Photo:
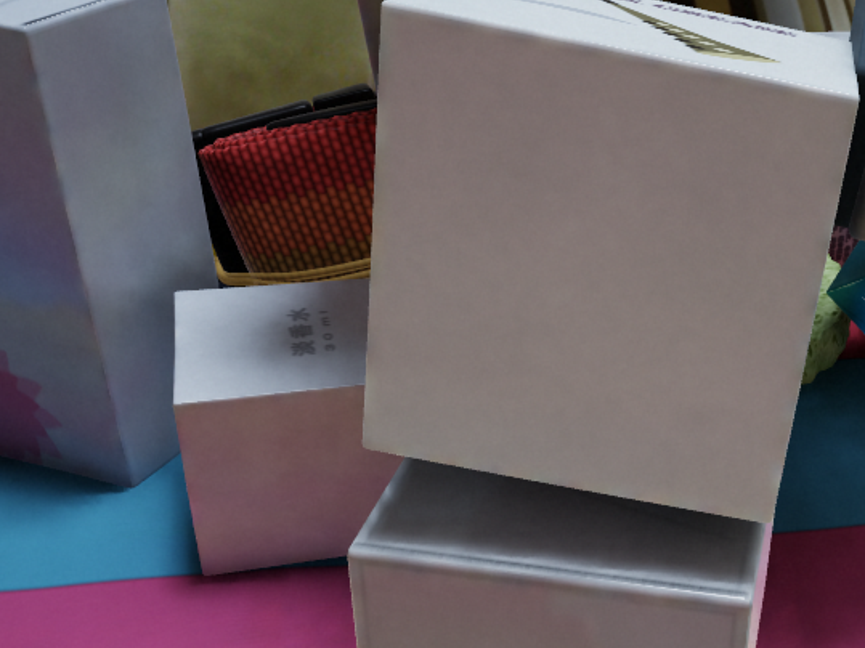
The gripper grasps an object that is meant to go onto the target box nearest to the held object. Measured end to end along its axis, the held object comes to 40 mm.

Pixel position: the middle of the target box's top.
[596, 450]

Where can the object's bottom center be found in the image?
[602, 408]

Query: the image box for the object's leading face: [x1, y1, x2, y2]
[357, 315, 788, 527]

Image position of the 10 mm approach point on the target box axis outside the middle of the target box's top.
[597, 371]

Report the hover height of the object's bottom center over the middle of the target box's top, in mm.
5.2 mm

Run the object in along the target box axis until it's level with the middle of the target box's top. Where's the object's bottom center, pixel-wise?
[601, 448]

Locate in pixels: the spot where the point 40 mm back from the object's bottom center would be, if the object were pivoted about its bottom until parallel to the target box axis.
[607, 27]

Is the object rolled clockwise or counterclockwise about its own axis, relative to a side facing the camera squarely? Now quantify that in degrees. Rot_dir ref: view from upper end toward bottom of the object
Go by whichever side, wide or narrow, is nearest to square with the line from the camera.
Clockwise, 7°

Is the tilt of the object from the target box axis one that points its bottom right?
No

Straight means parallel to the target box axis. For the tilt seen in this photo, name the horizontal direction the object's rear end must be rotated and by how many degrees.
Left, 6°

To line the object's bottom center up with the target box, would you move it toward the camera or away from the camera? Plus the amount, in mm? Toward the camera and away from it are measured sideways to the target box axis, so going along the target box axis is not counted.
Toward, 0.5 mm

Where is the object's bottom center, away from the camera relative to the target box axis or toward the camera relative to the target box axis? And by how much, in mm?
Away, 0.5 mm

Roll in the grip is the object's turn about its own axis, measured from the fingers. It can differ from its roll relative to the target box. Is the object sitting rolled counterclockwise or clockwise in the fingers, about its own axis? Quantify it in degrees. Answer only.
0°

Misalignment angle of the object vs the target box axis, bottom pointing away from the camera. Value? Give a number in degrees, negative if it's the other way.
-7

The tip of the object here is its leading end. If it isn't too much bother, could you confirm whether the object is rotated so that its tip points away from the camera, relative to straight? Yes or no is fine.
No

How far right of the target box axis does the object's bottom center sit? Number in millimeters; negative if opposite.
0.5
